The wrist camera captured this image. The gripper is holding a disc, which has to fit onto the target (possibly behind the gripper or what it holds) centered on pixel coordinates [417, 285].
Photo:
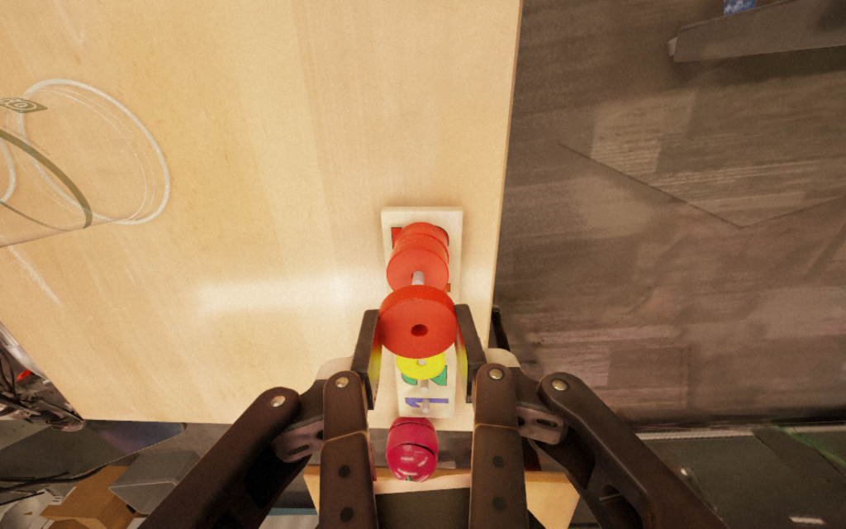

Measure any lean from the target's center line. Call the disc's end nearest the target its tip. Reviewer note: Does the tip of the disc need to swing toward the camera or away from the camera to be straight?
The tip needs to swing 3° away from the camera.
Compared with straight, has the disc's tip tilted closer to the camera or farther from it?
Closer to the camera.
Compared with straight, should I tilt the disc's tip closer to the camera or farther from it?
Farther from the camera.
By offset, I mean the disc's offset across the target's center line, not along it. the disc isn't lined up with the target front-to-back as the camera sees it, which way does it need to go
back, away from the camera
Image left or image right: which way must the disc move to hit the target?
Image left
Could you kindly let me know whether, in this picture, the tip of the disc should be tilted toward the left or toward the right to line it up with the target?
The tip should be tilted toward the right.
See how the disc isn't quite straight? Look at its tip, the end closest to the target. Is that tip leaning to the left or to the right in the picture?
Left
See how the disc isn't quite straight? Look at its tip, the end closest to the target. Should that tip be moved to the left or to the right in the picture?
Right
